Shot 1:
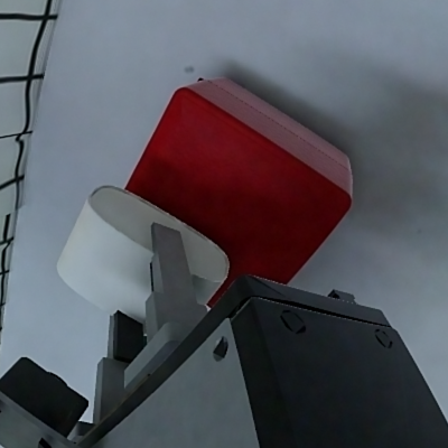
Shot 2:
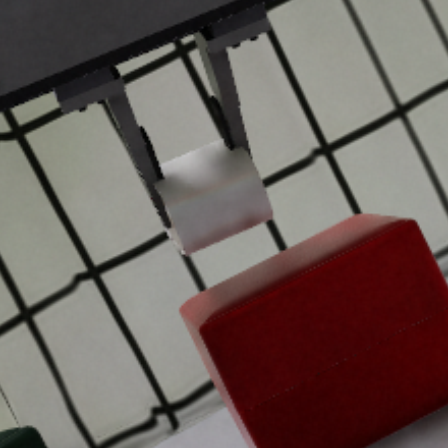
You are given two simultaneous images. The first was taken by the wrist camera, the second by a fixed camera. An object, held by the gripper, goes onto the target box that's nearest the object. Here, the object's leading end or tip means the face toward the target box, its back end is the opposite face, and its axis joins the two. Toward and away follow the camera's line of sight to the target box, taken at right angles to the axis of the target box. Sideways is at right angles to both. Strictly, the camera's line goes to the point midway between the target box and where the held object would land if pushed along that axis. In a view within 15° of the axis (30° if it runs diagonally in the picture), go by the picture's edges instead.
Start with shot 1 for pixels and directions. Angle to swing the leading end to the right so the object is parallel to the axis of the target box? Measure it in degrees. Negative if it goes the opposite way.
9
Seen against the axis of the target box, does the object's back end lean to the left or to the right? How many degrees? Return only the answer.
9 degrees right
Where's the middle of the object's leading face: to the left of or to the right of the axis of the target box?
Left
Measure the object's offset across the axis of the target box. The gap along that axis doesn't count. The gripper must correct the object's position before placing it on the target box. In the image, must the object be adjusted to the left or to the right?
To the right
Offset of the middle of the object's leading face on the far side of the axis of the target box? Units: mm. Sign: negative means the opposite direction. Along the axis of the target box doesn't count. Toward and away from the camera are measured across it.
20.9
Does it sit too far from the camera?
Yes.
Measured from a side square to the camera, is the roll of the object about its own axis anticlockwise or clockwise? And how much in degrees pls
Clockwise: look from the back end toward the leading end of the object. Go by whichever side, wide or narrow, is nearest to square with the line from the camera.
2 degrees clockwise
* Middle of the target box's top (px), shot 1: [213, 222]
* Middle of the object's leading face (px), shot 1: [151, 246]
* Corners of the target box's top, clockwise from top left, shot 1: [181, 107], [332, 207], [237, 319], [115, 230]
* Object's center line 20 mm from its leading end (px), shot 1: [139, 267]
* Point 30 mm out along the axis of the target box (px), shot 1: [193, 248]
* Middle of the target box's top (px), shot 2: [285, 259]
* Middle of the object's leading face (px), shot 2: [220, 231]
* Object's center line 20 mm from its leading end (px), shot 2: [204, 190]
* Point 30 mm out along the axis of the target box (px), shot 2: [256, 198]
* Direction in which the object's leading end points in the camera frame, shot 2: [0.34, 0.87, 0.35]
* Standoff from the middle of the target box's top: 22.5 mm
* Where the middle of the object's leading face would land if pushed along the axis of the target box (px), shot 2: [243, 275]
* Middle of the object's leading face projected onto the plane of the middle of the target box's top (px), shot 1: [169, 228]
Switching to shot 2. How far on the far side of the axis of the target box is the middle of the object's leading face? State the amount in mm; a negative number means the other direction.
15.6
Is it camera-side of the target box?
No.
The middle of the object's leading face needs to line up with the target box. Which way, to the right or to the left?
Right
